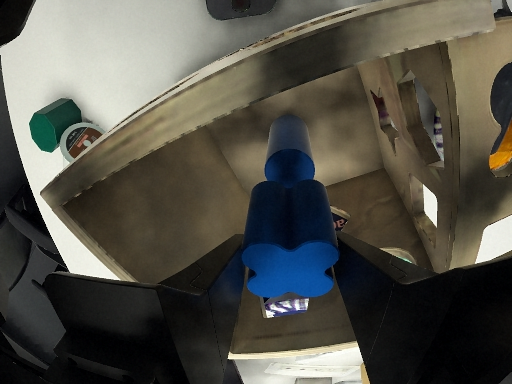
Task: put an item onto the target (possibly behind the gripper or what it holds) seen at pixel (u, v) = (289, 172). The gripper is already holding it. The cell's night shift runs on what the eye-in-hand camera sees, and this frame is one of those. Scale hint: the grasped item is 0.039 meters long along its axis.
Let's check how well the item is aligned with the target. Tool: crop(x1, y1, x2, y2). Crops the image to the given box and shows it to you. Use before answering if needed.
crop(150, 120, 380, 350)
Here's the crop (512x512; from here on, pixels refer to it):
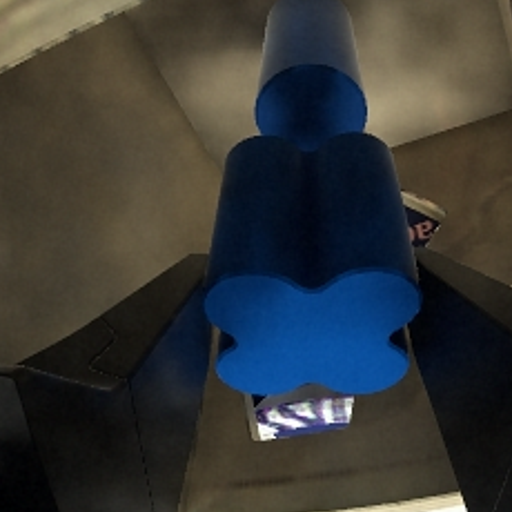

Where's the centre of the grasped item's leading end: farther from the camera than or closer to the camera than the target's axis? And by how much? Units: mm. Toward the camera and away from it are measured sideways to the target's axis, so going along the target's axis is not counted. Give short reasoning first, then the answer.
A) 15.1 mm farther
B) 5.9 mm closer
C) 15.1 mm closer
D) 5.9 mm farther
Leading end at [310, 200], target at [311, 116]
Gap along the axis ≈ 26.0 mm
Pushed straight on, it lands at [309, 135]
Its miss has a component of 19.2 px farther from the camera
Scale that way ≈ 3.26 px/mm
Offset = 19.2 / 3.26 = 5.9 mm
Answer: D

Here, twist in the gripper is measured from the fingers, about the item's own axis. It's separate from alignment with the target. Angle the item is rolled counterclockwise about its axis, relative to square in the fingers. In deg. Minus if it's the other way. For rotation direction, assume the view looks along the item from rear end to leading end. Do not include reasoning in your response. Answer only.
3

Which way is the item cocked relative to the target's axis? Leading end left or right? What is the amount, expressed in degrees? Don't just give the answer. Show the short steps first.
Leading end at [310, 200]
30 mm back along its center line: [311, 302]
If it were straight, that would be at [309, 304]
The difference has a component of 2.4 px right
At about 5.37 px/mm, that's 2.4 / 5.37 = 0.4 mm
Its rear end leans asin(0.4 / 30) = 1° that way, so its leading end points left
Answer: 1° left

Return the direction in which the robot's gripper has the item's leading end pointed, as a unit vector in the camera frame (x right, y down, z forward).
[0.09, -0.58, 0.81]

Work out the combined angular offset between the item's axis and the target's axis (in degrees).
1
